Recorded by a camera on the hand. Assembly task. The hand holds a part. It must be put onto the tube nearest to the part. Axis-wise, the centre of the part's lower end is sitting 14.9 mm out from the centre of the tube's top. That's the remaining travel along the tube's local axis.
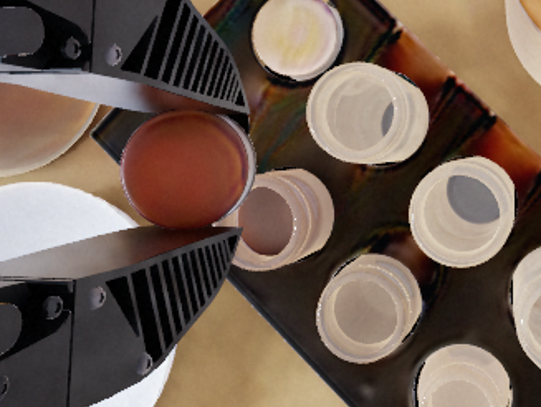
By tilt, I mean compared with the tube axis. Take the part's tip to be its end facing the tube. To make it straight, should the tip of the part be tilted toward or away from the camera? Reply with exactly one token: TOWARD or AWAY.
TOWARD

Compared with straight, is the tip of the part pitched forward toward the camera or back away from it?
The tip is pitched back away from the camera.

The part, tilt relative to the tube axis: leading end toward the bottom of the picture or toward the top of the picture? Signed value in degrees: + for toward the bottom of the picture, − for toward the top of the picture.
-3

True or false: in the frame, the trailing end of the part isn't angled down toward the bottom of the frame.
False

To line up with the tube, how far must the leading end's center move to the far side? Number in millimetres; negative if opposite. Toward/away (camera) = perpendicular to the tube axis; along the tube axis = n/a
-8.0

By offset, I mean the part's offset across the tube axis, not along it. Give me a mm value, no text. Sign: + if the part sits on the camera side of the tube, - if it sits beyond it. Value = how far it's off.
-8.0

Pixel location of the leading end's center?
[195, 167]

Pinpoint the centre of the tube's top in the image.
[255, 224]

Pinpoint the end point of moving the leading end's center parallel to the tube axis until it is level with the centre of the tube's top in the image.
[219, 165]

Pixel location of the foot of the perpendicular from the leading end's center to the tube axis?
[234, 230]
